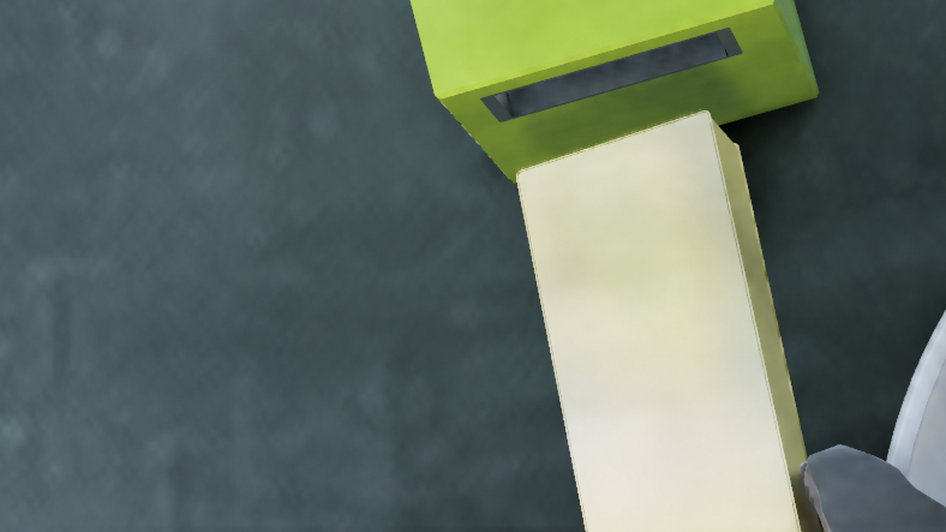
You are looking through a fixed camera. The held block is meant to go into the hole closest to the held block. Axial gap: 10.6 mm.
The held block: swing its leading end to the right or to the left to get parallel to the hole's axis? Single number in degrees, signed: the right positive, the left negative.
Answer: -3

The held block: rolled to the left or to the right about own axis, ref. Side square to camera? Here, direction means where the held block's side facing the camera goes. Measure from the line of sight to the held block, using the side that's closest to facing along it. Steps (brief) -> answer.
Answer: Across its leading end, its midline runs from (530, 187) to (723, 125)
Square to the camera, that would run from (524, 177) to (728, 135)
So it's rolled about 15° to the left
Final answer: Left

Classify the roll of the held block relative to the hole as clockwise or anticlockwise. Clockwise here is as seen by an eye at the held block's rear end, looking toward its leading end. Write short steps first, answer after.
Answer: Across its leading end, its midline runs from (530, 187) to (723, 125)
Matched to the hole, that would run from (526, 181) to (727, 131)
So it's rolled about 9° anticlockwise
Final answer: Anticlockwise

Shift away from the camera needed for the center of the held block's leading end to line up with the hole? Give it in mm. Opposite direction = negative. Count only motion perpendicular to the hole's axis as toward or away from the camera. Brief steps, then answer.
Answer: Leading end at (626, 156), hole at (612, 75)
Gap along the axis ≈ 10.6 mm
Pushed straight in, it lands at (604, 71)
Its miss has a component of 6.4 px nearer to the camera
Scale that way ≈ 1.87 px/mm
Offset = 6.4 / 1.87 = 3.4 mm
Final answer: +3.4

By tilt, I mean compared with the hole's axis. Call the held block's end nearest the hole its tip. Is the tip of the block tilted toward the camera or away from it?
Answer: away

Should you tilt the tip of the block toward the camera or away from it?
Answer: toward

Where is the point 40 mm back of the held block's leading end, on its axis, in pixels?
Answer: (691, 468)

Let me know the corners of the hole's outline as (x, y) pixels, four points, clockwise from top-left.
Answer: (494, 95), (716, 32), (729, 55), (512, 117)

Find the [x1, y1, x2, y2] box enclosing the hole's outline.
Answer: [494, 32, 729, 117]

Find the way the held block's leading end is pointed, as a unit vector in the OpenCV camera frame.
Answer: [-0.17, -0.89, 0.42]

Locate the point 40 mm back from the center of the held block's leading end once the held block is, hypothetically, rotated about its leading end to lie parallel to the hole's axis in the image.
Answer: (713, 483)
